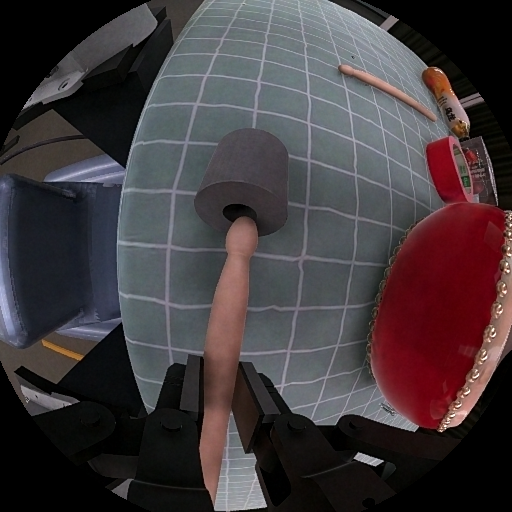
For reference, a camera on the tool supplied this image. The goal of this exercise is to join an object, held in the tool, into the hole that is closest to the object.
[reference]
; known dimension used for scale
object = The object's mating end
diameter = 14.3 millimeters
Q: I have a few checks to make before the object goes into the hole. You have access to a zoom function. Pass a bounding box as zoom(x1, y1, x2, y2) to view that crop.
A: zoom(140, 140, 320, 320)
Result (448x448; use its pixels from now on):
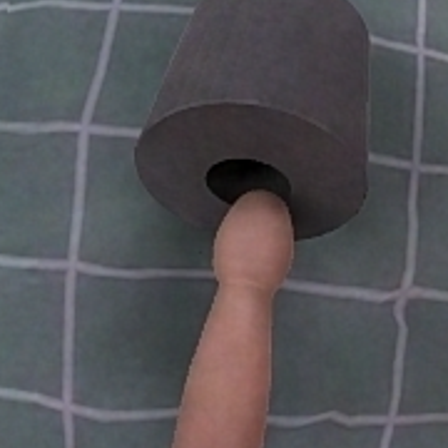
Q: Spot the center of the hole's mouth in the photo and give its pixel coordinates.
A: (247, 185)
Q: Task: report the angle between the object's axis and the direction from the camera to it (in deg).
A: 64
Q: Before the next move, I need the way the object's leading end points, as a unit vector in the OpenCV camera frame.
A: [0.16, -0.95, 0.26]
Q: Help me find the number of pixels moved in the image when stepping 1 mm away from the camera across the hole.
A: 3.0
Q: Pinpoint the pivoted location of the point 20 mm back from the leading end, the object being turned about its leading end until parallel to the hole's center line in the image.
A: (248, 292)
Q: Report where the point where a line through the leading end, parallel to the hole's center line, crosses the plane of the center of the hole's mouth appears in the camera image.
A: (265, 189)
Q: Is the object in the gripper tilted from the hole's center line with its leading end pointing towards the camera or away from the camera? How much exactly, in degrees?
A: 8 deg towards
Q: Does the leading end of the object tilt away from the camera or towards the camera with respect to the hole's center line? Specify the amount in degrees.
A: 8 deg towards
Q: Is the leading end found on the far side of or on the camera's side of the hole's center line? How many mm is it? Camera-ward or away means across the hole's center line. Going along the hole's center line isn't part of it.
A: 0.1 mm to the far side
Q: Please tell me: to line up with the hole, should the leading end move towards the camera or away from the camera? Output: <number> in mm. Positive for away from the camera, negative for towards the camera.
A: -0.1
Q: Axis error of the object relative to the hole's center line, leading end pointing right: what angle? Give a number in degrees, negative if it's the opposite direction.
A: 1
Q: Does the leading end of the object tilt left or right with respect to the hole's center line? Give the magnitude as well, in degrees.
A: 1 deg right
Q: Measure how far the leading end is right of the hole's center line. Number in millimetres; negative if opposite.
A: 3.4
